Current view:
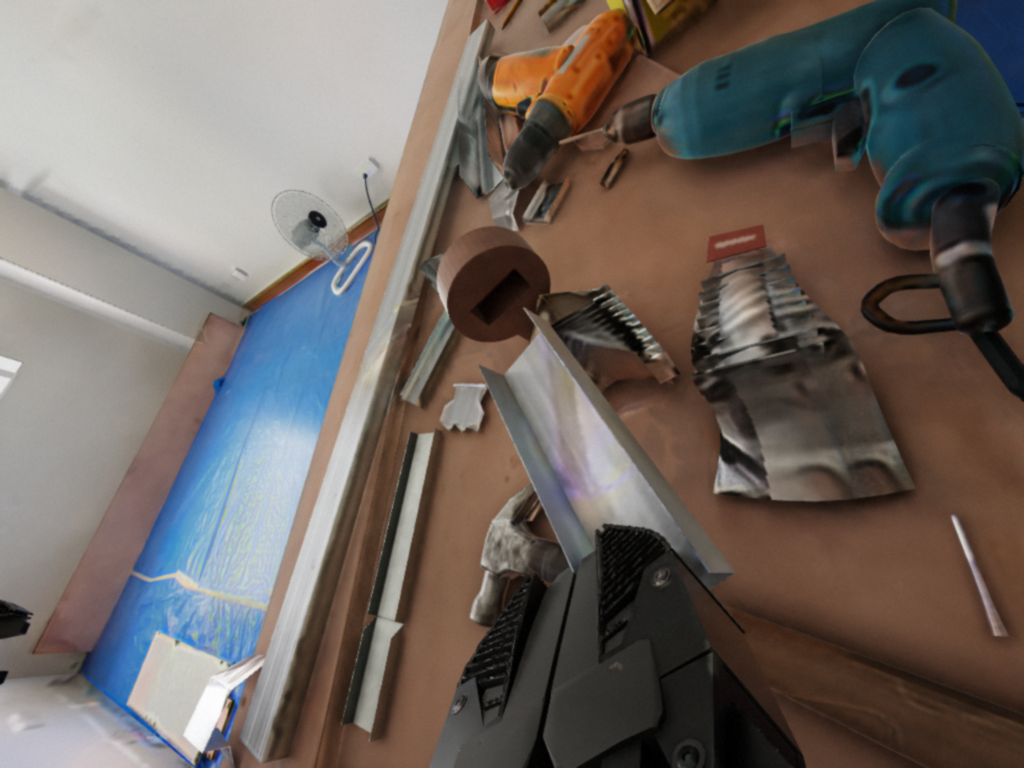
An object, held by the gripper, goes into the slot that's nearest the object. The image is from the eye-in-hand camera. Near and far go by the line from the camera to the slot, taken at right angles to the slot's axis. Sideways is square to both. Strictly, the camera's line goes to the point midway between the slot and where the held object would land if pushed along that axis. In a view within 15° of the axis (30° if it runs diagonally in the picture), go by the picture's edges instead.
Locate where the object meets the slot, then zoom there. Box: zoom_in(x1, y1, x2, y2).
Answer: zoom_in(260, 90, 740, 570)
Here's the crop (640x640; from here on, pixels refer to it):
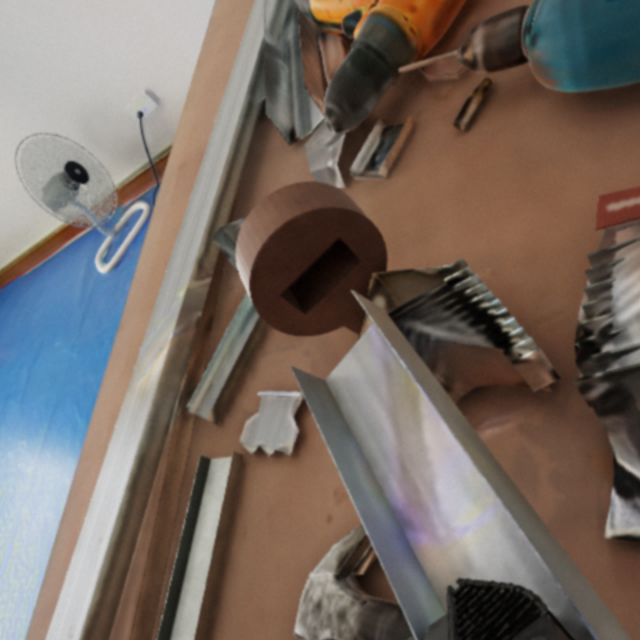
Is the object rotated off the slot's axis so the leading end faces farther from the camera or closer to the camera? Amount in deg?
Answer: Farther, 2.0°
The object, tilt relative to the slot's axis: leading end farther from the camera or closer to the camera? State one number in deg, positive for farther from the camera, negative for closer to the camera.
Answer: 2.0
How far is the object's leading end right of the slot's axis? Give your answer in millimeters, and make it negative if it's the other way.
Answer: -8.6
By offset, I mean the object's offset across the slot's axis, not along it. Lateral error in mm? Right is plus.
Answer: -8.6 mm
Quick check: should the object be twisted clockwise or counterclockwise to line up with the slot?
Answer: clockwise
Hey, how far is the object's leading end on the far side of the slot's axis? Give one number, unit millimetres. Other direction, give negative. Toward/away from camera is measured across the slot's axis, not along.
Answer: -20.3
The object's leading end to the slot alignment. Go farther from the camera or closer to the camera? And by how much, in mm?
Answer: Farther, 20.3 mm
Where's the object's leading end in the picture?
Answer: (337, 338)
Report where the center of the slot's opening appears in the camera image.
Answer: (321, 278)
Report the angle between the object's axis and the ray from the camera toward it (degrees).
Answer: 41.7°
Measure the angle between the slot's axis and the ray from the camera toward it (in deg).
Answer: 37.4°
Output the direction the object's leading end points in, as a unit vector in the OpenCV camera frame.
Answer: [-0.34, -0.64, 0.69]
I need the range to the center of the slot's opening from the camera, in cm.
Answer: 29.7 cm
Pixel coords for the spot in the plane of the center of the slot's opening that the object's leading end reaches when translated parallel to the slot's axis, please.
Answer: (290, 259)
